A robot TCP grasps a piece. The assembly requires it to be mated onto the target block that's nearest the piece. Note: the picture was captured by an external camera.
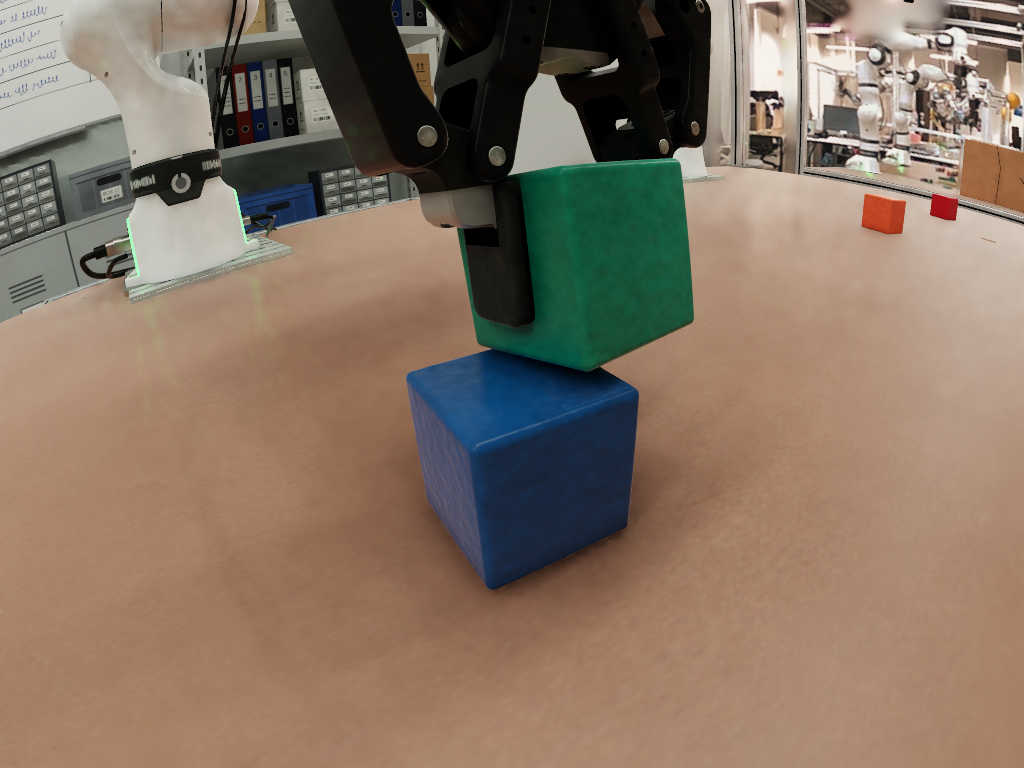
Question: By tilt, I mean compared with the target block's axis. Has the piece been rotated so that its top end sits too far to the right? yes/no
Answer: no

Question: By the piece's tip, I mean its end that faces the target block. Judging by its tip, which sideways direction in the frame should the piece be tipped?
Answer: Left

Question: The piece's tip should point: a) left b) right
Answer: a

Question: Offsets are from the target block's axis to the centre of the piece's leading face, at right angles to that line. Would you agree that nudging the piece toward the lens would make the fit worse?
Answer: No

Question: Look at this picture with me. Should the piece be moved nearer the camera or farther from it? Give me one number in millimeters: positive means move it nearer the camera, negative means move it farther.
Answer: +20.3 mm

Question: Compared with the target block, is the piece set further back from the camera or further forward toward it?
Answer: Further back

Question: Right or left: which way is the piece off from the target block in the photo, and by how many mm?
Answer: Right, 20.6 mm

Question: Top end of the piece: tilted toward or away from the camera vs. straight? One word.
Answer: away
